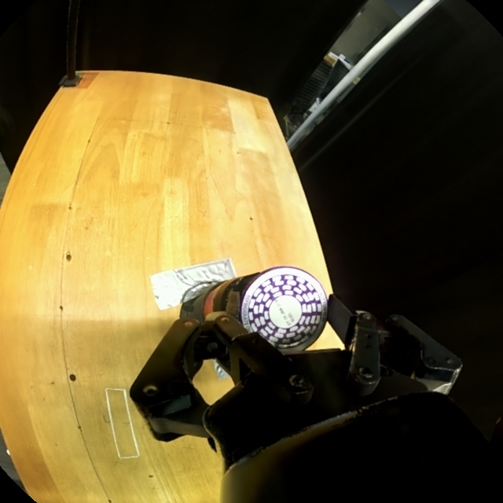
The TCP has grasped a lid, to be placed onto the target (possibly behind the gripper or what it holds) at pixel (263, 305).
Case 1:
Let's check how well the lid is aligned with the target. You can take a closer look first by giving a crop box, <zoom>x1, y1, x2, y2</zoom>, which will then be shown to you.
<zoom>190, 260, 340, 410</zoom>
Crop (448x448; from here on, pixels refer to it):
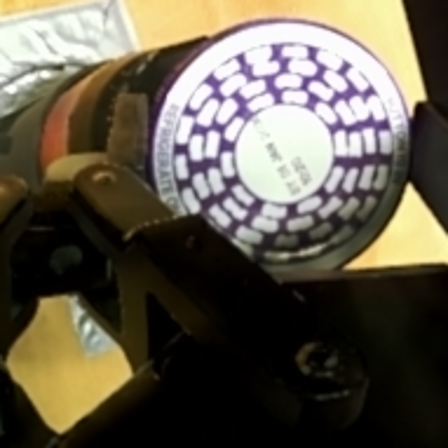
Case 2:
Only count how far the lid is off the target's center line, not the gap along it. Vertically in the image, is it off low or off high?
Low
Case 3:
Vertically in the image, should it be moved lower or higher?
Higher
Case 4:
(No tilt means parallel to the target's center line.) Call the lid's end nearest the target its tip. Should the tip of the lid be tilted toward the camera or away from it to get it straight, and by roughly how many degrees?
Toward the camera, 25°
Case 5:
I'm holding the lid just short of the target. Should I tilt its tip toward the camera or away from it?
Toward the camera.
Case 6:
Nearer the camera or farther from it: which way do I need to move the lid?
Farther from it.
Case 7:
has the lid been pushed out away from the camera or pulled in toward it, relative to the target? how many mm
pulled in toward the camera, 3.2 mm
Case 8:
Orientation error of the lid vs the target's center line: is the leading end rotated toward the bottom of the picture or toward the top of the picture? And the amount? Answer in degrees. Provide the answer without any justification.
Up, 7°
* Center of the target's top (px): [217, 133]
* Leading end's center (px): [278, 151]
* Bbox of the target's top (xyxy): [121, 35, 301, 235]
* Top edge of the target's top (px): [190, 36]
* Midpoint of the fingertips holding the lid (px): [276, 122]
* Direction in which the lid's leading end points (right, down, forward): [-0.06, 0.15, 0.99]
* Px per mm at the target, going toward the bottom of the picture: 3.4
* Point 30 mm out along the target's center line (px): [273, 115]
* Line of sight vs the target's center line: 30°
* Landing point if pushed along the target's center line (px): [217, 166]
